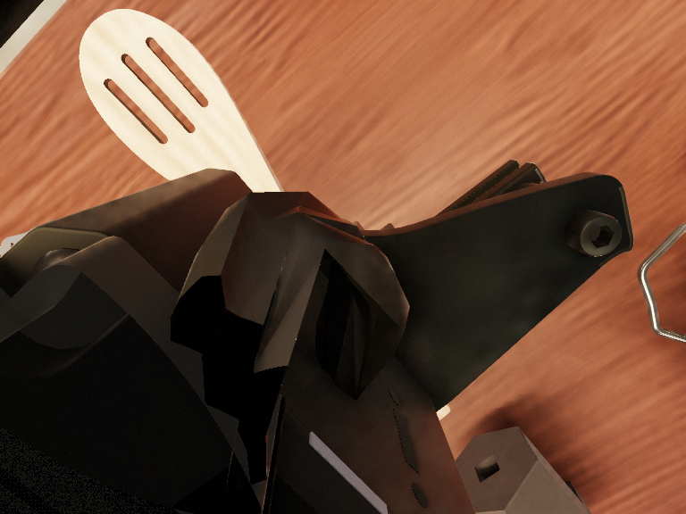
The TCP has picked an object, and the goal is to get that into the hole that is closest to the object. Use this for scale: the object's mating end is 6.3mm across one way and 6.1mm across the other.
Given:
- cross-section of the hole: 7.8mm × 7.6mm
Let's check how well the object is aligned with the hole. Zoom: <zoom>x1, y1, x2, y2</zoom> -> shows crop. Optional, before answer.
<zoom>420, 370, 540, 490</zoom>
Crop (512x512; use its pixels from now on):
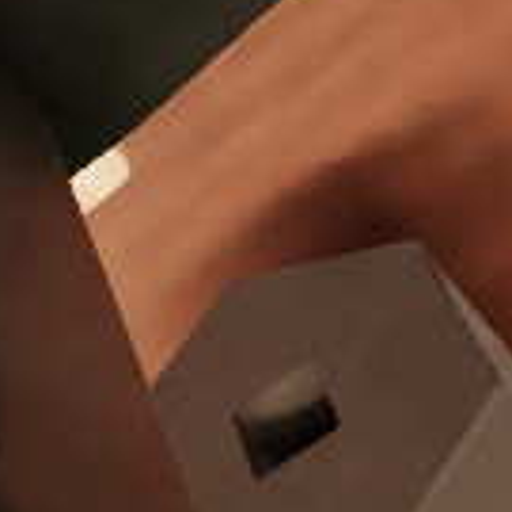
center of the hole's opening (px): (284, 419)
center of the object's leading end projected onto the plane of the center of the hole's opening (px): (297, 417)
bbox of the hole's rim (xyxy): [230, 359, 341, 482]
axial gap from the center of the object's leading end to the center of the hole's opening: 24.7 mm
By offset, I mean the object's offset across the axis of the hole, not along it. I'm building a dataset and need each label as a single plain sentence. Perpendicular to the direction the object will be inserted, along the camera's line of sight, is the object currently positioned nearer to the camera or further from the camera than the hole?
It is positioned nearer to the camera.
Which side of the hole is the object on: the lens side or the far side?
the lens side
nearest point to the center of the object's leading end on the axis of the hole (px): (82, 180)
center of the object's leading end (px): (94, 177)
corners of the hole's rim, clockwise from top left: (230, 413), (311, 359), (341, 425), (255, 482)
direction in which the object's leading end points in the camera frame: [0.64, 0.74, 0.21]
